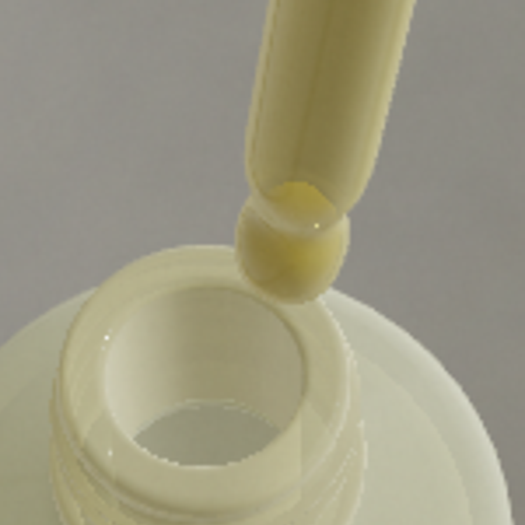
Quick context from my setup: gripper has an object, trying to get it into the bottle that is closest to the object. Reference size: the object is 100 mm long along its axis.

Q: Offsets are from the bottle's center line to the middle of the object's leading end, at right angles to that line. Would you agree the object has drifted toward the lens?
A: No
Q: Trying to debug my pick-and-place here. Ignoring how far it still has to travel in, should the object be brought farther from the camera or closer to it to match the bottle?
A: Closer
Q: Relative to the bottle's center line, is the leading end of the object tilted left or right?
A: Left
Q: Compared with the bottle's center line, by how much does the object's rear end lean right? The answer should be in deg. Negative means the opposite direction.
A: 6
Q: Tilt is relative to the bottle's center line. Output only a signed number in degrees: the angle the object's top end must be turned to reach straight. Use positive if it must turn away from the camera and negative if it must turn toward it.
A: -6
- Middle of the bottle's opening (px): (203, 372)
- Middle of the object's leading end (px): (284, 273)
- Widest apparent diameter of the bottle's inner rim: 197 px
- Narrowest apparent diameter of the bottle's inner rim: 179 px
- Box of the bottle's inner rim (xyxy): [106, 283, 301, 463]
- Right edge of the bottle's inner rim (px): (302, 371)
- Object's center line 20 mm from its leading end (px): (329, 57)
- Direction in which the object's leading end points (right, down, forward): [-0.14, 0.46, 0.88]
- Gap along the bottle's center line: 8.9 mm
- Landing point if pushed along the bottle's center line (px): (283, 341)
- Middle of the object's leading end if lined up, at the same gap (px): (201, 306)
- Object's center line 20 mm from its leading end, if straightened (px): (287, 94)
